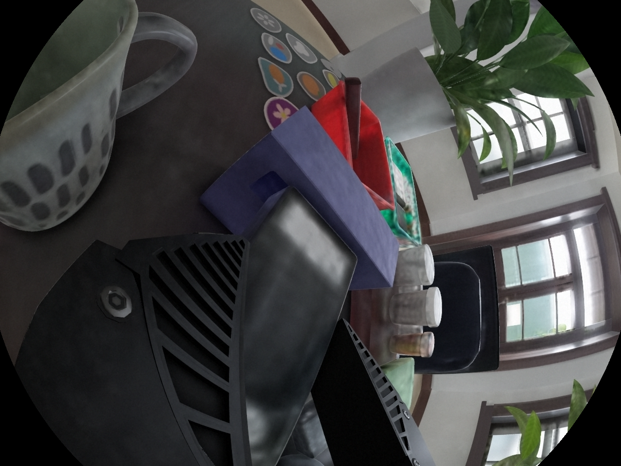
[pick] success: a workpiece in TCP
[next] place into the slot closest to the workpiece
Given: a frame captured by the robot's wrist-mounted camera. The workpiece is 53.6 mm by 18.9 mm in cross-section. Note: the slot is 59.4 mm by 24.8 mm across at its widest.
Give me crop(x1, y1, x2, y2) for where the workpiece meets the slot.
crop(110, 60, 460, 410)
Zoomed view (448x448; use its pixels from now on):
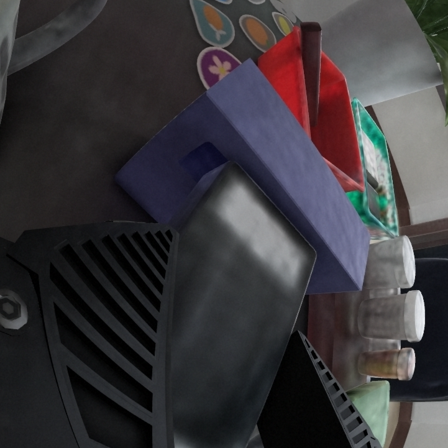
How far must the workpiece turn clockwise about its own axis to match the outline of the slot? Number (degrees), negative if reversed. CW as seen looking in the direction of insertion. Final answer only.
1
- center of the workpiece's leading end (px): (264,213)
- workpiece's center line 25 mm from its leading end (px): (239,264)
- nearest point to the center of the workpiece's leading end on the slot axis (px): (241,207)
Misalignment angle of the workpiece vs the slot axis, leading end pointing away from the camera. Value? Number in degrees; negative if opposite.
1
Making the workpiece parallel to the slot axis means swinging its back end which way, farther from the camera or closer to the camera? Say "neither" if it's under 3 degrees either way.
neither
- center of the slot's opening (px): (243,204)
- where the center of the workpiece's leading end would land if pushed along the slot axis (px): (266,210)
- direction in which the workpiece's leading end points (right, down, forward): [0.36, -0.71, 0.60]
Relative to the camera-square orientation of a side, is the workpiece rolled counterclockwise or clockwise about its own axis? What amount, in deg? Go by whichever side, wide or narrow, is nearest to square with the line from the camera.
34 degrees clockwise
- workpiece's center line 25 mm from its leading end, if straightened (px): (240,265)
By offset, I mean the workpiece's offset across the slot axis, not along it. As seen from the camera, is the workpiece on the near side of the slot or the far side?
near
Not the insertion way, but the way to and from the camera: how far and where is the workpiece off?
3.4 mm too close to the camera
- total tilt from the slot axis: 1 degree
